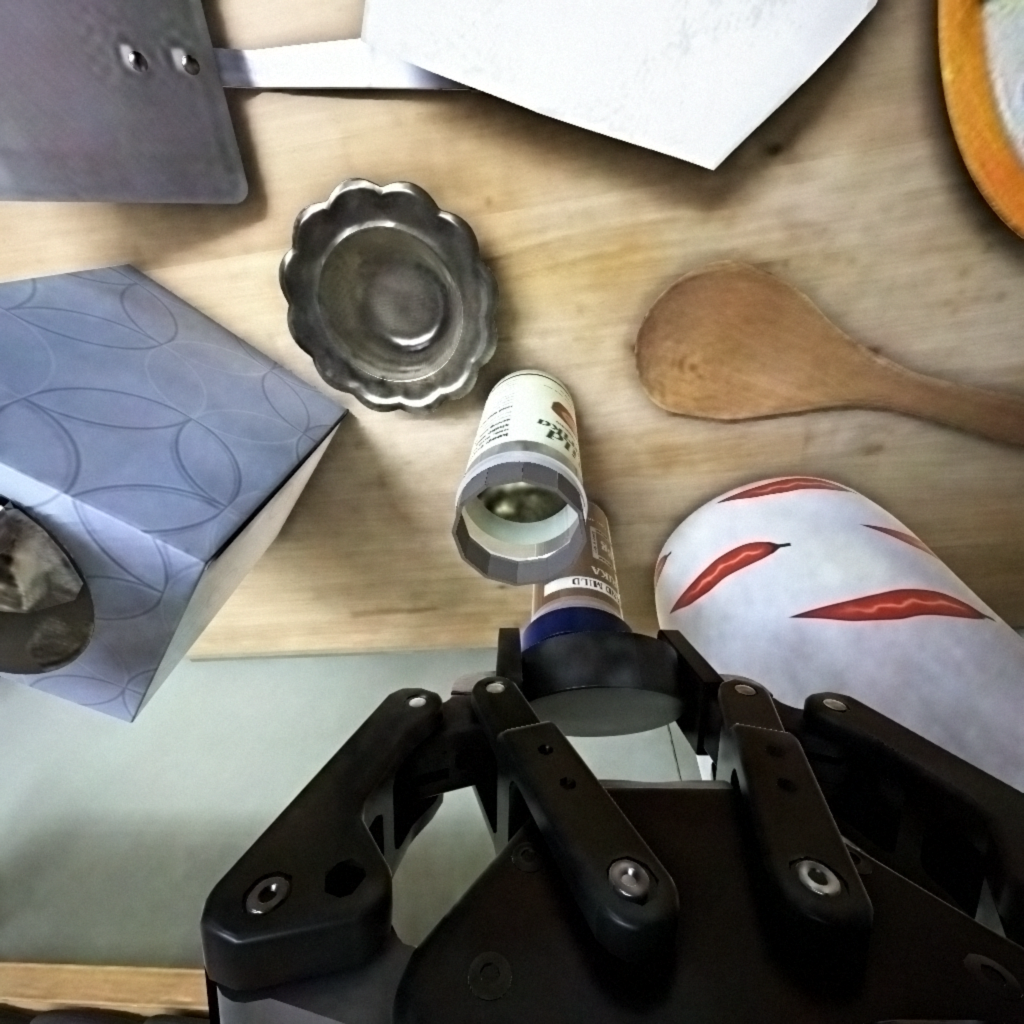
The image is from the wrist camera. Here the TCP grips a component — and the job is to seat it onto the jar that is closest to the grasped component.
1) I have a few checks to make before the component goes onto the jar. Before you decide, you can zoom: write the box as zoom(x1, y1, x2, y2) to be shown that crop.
zoom(370, 420, 810, 860)
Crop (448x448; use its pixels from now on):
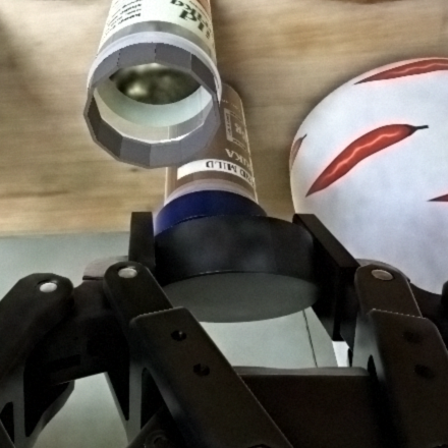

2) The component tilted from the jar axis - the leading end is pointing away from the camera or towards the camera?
towards

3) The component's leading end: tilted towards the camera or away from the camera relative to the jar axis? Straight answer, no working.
towards

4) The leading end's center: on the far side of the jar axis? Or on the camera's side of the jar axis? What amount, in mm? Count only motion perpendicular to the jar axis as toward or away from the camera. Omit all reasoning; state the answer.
far side, 30.7 mm

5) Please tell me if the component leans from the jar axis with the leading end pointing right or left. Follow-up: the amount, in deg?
left, 2.2°

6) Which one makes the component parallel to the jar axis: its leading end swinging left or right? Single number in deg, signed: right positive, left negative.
2.2
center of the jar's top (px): [151, 118]
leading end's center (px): [227, 249]
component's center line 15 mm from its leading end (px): [233, 299]
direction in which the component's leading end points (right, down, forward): [0.00, -0.78, 0.63]
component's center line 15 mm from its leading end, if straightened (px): [232, 293]
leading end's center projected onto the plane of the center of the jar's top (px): [221, 185]
